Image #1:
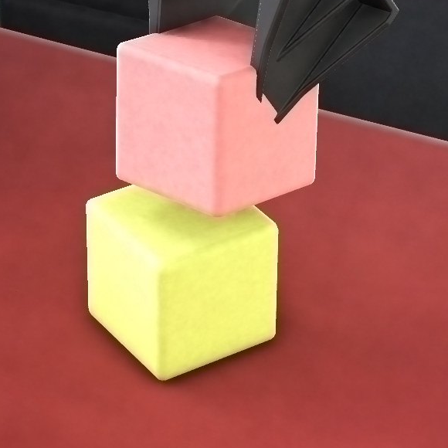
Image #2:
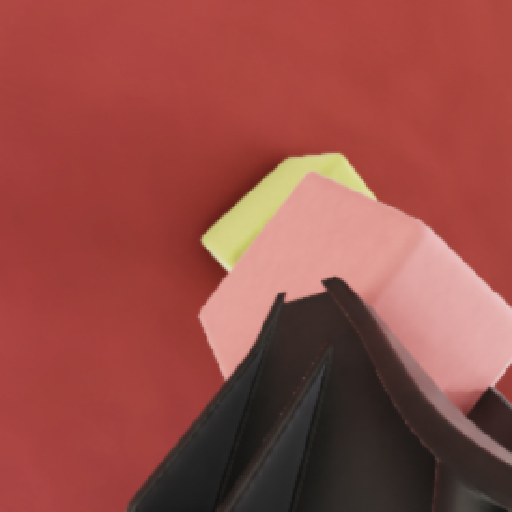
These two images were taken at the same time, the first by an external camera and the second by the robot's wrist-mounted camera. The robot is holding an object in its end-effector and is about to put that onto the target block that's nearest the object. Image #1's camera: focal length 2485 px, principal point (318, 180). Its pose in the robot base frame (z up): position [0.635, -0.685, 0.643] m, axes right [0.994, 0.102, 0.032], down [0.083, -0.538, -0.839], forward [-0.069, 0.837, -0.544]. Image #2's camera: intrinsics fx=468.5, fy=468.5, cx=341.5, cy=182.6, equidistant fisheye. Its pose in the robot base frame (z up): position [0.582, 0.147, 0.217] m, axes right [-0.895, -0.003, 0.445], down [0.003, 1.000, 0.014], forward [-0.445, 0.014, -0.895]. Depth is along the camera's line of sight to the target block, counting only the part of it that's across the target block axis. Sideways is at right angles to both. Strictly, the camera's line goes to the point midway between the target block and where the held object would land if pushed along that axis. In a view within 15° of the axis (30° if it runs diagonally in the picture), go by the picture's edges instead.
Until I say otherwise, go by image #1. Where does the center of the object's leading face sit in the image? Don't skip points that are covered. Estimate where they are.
(215, 182)
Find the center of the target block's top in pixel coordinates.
(181, 211)
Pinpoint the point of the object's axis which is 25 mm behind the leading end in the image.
(216, 126)
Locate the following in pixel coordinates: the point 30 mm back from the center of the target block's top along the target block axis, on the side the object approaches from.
(181, 151)
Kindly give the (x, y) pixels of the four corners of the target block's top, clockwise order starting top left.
(85, 198), (200, 159), (278, 224), (160, 266)
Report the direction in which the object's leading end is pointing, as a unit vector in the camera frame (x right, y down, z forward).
[-0.04, 0.93, 0.37]
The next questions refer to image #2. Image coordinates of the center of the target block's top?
(336, 262)
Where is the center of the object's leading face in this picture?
(316, 287)
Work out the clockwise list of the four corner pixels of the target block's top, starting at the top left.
(228, 260), (342, 151), (425, 261), (331, 365)
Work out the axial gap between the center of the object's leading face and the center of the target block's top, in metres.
0.012
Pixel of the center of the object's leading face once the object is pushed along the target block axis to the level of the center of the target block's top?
(303, 280)
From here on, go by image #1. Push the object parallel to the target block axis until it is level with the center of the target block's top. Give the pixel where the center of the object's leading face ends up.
(215, 206)
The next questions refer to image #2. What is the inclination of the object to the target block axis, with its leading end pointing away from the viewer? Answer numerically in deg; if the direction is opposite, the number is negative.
-6
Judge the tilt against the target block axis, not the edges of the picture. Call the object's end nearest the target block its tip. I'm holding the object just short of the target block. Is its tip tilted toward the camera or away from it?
Toward the camera.
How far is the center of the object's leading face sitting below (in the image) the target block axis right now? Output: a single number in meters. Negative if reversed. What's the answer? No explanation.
0.011
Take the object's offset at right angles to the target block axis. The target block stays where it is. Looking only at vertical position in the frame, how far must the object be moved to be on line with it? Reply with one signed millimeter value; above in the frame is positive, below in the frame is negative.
+11 mm
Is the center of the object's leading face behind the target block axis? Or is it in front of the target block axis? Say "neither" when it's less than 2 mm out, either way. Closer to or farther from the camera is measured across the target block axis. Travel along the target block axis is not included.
in front
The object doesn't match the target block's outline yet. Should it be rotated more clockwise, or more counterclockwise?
It should be rotated more clockwise.
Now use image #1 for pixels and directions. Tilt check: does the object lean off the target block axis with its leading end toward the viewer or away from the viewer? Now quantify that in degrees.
11° toward
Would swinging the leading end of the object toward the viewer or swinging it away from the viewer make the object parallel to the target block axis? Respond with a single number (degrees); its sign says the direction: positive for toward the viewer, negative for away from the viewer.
-11
